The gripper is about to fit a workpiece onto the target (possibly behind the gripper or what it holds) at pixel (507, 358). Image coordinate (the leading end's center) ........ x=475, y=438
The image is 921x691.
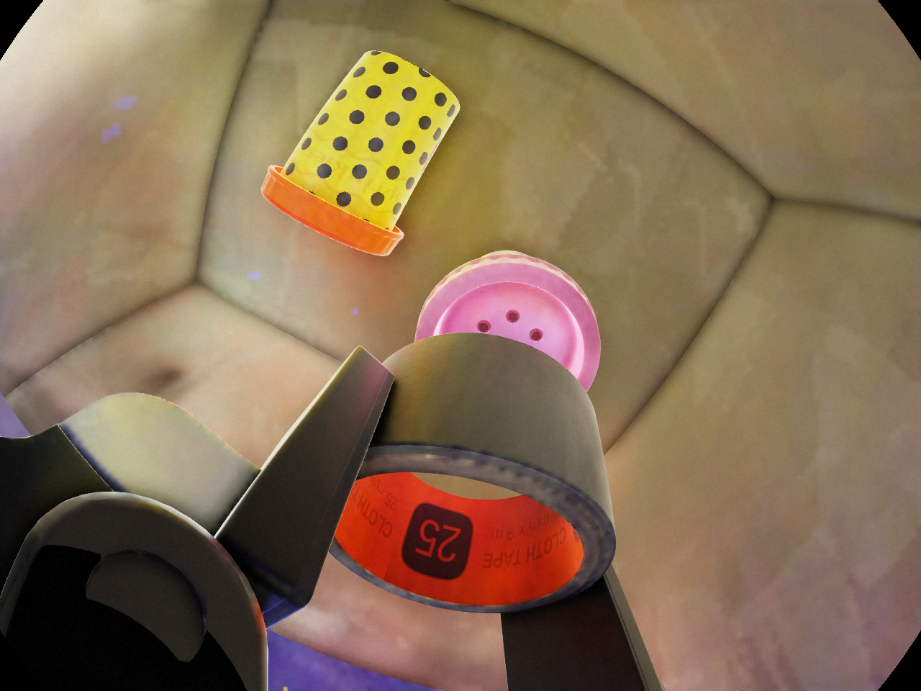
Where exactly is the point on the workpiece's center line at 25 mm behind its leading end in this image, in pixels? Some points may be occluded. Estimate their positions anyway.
x=451, y=551
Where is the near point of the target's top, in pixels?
x=512, y=263
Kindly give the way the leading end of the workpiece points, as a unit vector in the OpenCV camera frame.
[0.17, -0.47, 0.87]
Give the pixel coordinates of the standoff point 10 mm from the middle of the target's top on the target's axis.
x=507, y=377
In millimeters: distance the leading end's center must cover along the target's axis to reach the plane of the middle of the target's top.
30.8 mm
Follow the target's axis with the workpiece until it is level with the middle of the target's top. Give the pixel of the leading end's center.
x=484, y=364
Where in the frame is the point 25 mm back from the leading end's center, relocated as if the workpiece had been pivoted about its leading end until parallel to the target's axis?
x=461, y=546
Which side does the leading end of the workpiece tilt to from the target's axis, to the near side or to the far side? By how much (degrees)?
near side, 4°
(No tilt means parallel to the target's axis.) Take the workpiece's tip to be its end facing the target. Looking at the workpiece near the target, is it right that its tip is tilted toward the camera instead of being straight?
Yes
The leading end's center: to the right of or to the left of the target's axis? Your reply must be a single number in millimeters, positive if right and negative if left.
-6.0
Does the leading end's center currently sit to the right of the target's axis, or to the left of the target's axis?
left
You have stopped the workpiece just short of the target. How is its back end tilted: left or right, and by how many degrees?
Left, 3°
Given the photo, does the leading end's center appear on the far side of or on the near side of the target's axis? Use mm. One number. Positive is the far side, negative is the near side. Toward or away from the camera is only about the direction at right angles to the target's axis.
2.0
